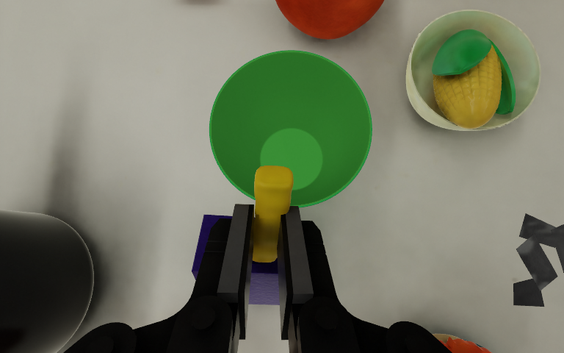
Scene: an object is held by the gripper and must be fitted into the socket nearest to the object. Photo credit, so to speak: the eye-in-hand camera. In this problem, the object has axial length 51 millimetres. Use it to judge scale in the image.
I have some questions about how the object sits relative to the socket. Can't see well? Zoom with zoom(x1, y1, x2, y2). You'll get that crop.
zoom(210, 180, 330, 300)
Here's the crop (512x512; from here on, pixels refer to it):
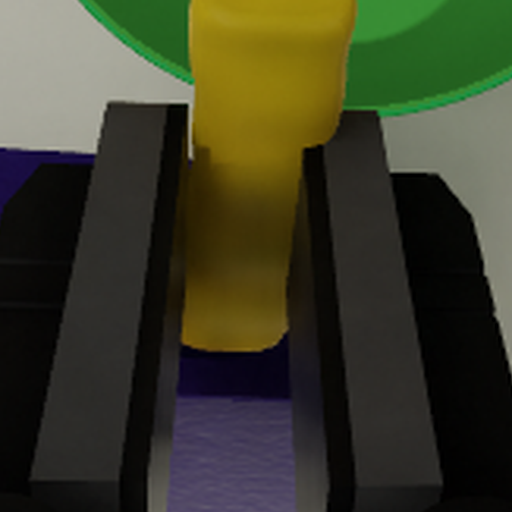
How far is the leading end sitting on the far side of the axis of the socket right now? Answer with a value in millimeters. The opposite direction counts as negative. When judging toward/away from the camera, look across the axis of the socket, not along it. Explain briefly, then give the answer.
Leading end at (227,314), socket at (205,309)
Gap along the axis ≈ 2.8 mm
Pushed straight in, it lands at (226,325)
Its miss has a component of 13.1 px closer to the camera
Scale that way ≈ 8.98 px/mm
Offset = 13.1 / 8.98 = 1.5 mm
Final answer: -1.5
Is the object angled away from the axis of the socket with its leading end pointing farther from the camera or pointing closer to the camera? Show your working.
Leading end at (227,314)
30 mm back along its center line: (250,150)
If it were straight, that would be at (247,172)
The difference has a component of 23.3 px farther from the camera
At about 10.28 px/mm, that's 23.3 / 10.28 = 2.3 mm
Its tail end leans asin(2.3 / 30) = 4° that way, so its leading end points closer to the camera
Final answer: closer
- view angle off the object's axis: 27 degrees
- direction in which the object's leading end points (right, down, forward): [-0.12, 0.68, 0.72]
